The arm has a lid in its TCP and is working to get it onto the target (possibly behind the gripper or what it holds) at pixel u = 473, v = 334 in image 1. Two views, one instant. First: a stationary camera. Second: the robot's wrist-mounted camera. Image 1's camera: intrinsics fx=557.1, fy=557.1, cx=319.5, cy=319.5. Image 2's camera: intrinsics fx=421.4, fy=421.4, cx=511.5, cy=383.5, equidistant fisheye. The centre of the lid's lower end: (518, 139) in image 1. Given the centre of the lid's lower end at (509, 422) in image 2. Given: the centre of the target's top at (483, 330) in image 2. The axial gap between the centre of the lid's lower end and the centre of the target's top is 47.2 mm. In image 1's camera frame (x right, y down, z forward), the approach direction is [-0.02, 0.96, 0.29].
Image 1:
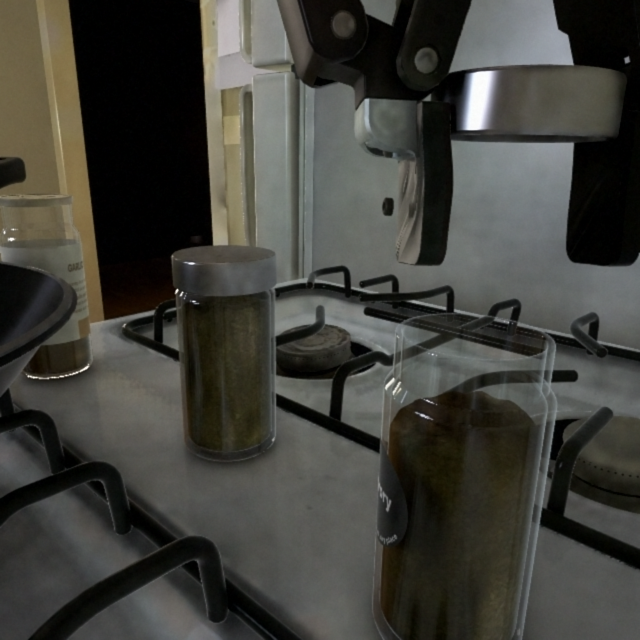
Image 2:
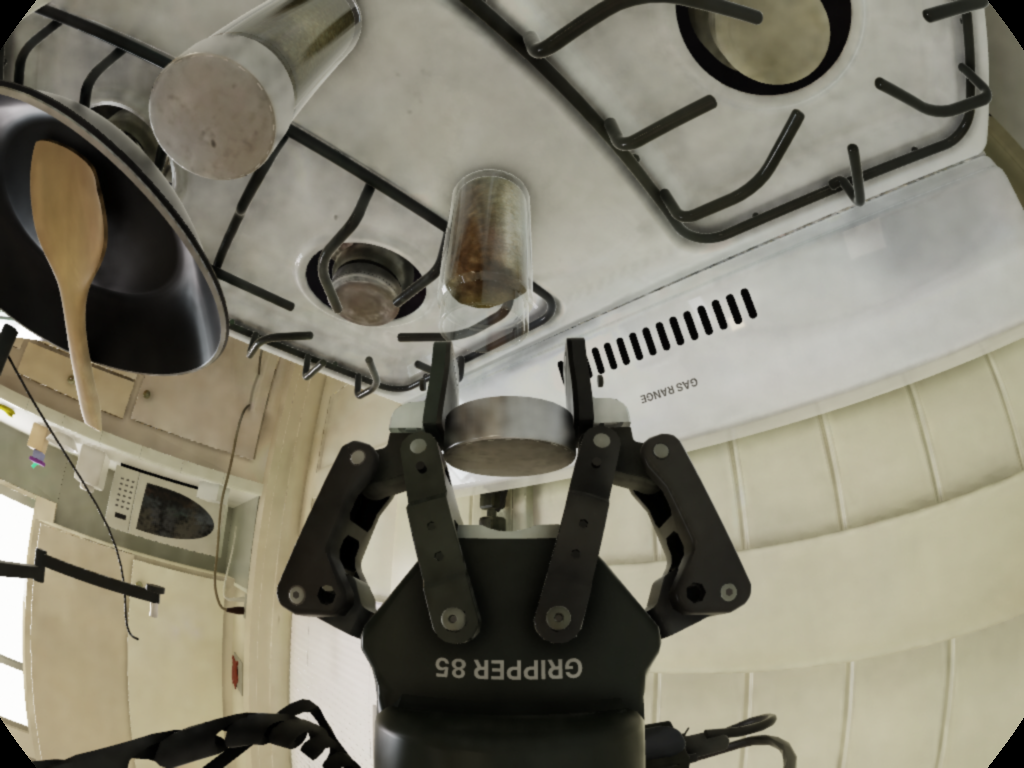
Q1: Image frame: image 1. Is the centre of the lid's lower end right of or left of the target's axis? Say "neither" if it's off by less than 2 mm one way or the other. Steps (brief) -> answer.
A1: Leading end at (518, 139), target at (473, 334)
Gap along the axis ≈ 47.2 mm
Pushed straight on, it lands at (497, 318)
Its miss has a component of 22.8 px right
Scale that way ≈ 3.96 px/mm
Offset = 22.8 / 3.96 = 5.8 mm
Answer: right
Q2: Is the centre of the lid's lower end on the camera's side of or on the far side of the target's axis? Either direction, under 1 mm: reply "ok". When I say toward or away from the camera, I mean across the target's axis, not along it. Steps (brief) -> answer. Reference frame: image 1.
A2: Image 1: leading end at (518, 139), target at (473, 334)
Image 2: leading end at (509, 422), target at (483, 330)
Let g be the gap along the axis, d the offset away from image 1's camera, and s the offset to the right in image 1
s ≈ 5.8 mm
In image 1 it looks 50.0 mm out along the axis: 0.96 g + 0.3 d - 0.01 s = 50.0
In image 2 it looks 31.5 mm out along the axis: 0.83 g - 0.53 d + 0.16 s = 31.5
Solving: g = 47.1 mm, d = 16.1 mm
Answer: far side
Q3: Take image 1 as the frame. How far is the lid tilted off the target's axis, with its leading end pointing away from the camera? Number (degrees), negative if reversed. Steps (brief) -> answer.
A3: If it were straight, the lid would be seen about 92° from end-on
It's seen about 93° from end-on
Its tail end leans 93 - 92 = 1° away from the camera, so its leading end points towards the camera
Answer: -1
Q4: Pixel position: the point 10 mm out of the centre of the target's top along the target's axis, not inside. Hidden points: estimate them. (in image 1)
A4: (477, 295)
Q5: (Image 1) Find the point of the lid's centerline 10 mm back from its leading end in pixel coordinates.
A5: (522, 96)
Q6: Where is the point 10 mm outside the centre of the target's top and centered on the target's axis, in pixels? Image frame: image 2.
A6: (482, 350)
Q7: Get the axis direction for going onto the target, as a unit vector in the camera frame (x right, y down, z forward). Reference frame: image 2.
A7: [0.00, -0.90, 0.44]
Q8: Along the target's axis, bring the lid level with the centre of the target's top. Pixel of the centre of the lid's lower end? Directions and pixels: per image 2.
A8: (510, 311)
